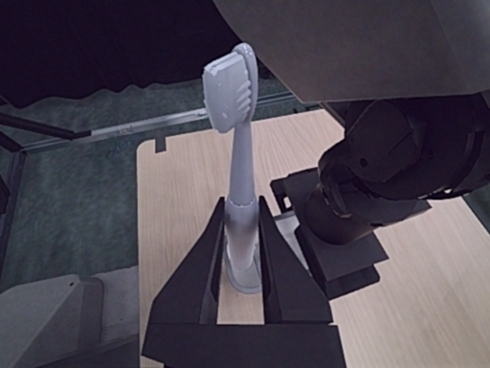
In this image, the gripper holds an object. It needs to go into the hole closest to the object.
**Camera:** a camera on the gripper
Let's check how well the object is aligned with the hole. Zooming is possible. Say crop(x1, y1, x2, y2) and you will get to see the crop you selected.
crop(160, 220, 270, 330)
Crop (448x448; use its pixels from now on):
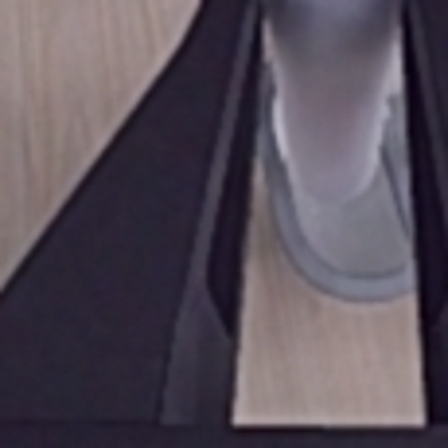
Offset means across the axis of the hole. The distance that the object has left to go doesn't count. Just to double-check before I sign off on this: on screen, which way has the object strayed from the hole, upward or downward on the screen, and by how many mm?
Downward, 1.8 mm
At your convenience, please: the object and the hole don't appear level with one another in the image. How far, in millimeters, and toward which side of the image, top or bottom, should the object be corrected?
Toward the top, 1.8 mm
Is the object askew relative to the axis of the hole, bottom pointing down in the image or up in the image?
Down
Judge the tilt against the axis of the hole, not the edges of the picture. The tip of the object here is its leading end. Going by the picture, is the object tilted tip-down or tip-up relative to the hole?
tip-down
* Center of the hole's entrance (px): x=333, y=159
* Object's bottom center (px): x=331, y=159
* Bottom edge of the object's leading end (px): x=331, y=205
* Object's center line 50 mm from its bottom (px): x=332, y=103
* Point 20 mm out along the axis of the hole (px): x=332, y=147
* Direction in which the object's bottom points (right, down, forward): [-0.02, 0.54, 0.84]
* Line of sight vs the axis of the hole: 9°
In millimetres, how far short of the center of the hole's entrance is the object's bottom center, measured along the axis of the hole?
Unclear when looking along the axis: probably 1 to 30 mm. A look from the side would help.
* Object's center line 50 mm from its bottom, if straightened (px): x=329, y=123
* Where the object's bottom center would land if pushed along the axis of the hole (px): x=332, y=165
